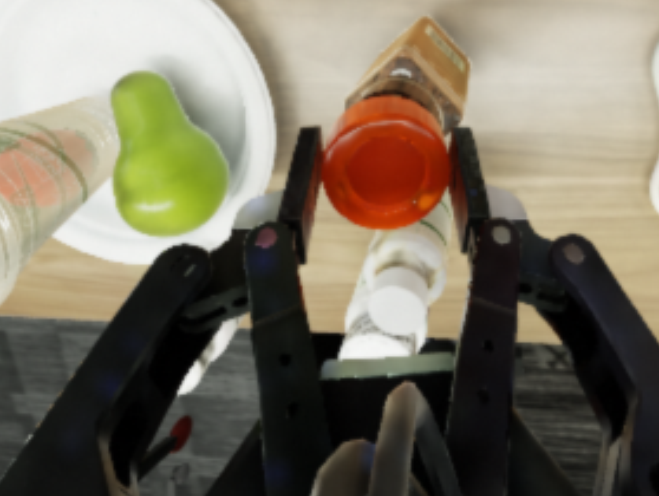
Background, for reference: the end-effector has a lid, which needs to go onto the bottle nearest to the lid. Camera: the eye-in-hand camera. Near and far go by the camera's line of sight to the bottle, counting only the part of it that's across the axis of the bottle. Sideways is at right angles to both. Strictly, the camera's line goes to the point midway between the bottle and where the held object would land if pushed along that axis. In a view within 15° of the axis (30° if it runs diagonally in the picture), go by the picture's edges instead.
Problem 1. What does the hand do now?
Tilt the lid's rear end 12 deg left and 6 deg farther from the camera, pivoting on its leading end. Move the lid 1 mm closer to the camera. Then guide it straight on.
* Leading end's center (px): (386,152)
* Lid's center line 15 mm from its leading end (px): (387,174)
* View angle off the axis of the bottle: 29 deg
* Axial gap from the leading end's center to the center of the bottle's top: 13 mm
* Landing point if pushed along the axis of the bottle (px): (393,136)
